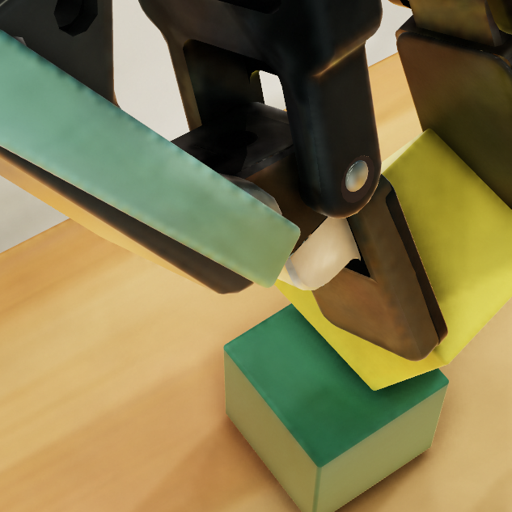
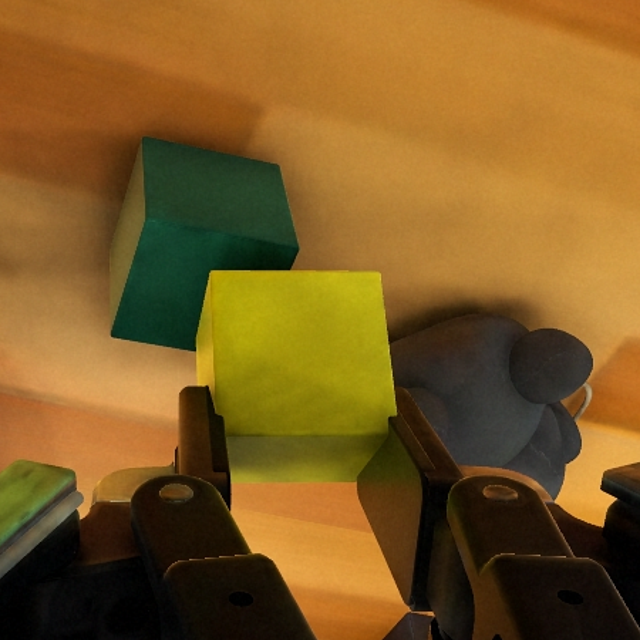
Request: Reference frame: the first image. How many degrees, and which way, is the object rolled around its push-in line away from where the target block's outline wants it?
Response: 13° counterclockwise.
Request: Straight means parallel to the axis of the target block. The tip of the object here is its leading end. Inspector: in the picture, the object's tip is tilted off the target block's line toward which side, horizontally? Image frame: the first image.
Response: Left
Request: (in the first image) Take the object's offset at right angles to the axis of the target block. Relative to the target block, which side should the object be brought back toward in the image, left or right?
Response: Left
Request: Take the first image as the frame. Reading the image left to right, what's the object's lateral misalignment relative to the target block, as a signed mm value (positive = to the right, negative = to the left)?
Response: +4.3 mm
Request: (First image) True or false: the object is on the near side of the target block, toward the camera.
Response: False
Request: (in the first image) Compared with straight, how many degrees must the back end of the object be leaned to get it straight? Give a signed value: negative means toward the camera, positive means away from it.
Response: +14°
